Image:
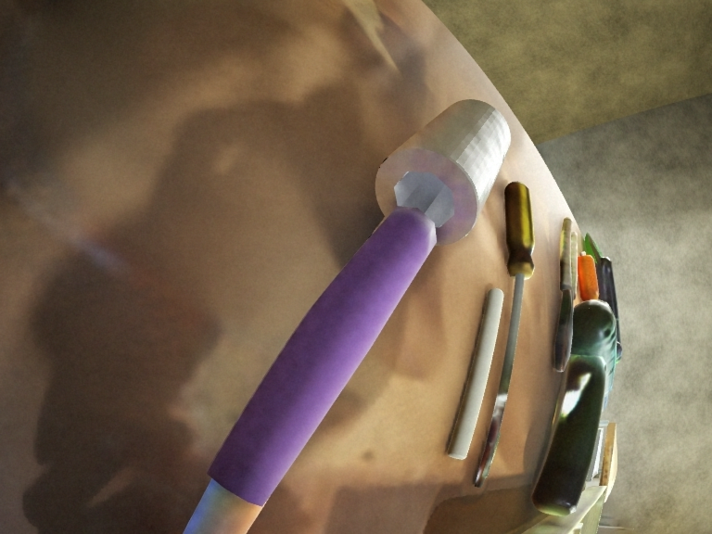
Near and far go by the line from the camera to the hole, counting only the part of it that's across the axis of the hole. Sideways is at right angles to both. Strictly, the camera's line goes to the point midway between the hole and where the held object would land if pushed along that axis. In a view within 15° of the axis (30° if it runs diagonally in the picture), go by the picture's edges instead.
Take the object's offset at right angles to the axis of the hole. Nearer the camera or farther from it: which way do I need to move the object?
Nearer the camera.
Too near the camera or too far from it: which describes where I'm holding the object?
Too far from it.
